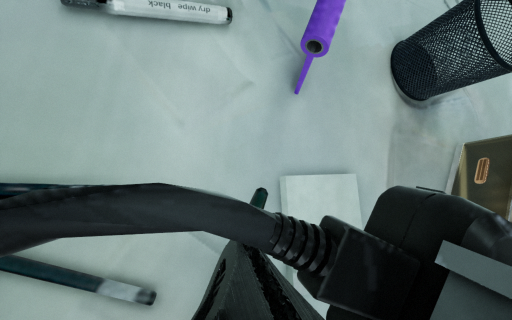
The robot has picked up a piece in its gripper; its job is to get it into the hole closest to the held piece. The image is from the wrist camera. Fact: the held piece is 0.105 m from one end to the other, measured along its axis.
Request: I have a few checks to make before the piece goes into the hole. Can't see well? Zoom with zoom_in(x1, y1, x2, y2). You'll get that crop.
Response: zoom_in(180, 20, 440, 280)
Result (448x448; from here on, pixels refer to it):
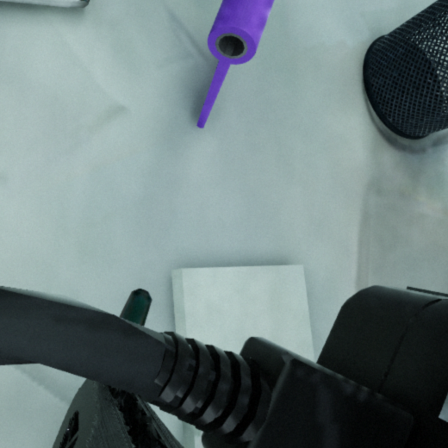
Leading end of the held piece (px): (143, 290)
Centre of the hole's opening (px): (231, 46)
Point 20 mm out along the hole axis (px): (217, 83)
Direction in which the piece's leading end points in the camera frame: [0.36, -0.88, 0.30]
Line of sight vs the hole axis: 47°

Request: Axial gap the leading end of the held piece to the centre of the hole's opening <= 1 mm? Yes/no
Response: No
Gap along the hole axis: 110.4 mm
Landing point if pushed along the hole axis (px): (231, 57)

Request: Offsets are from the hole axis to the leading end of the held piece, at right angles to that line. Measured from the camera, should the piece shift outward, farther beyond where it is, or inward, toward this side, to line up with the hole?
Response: Inward

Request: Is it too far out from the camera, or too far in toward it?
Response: Too far out from the camera, 6.1 mm.

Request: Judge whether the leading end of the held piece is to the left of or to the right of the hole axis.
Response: Right

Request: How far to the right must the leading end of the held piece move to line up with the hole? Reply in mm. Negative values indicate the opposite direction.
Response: -1.7
